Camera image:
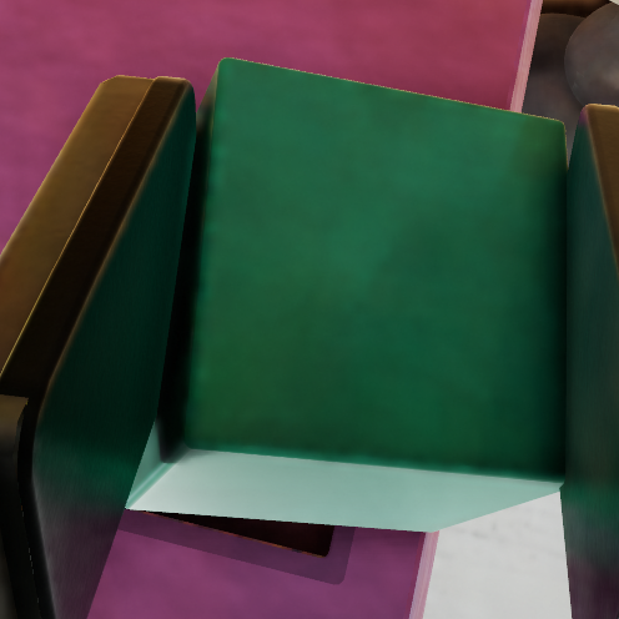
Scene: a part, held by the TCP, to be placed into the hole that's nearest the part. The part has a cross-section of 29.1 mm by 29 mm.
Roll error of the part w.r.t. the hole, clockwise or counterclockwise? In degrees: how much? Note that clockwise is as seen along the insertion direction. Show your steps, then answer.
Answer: Across its leading end, its midline runs from [139, 343] to [434, 378]
Matched to the hole, that would run from [145, 314] to [431, 406]
So it's rolled about 11° counterclockwise
Answer: 11 deg counterclockwise
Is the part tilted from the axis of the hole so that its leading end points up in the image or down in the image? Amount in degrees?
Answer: 4 deg down
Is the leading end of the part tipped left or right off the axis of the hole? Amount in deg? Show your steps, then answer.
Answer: Leading end at [292, 361]
20 mm back along its center line: [360, 298]
If it were straight, that would be at [248, 314]
The difference has a component of 107.8 px right
At about 12.52 px/mm, that's 107.8 / 12.52 = 8.6 mm
Its back end leans asin(8.6 / 20) = 25° that way, so its leading end points left
Answer: 25 deg left
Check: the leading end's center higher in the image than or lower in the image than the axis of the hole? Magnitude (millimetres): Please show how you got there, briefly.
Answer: Leading end at [292, 361], hole at [223, 376]
Gap along the axis ≈ 12.2 mm
Pushed straight in, it lands at [312, 383]
Its miss has a component of 8.3 px down in the image
Scale that way ≈ 9.56 px/mm
Offset = 8.3 / 9.56 = 0.9 mm
Answer: 0.9 mm lower
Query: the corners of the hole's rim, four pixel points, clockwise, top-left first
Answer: [133, 216], [392, 267], [327, 559], [48, 489]
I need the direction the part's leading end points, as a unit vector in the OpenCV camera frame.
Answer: [-0.32, 0.42, 0.85]
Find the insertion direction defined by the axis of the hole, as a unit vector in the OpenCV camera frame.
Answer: [0.12, 0.37, 0.92]
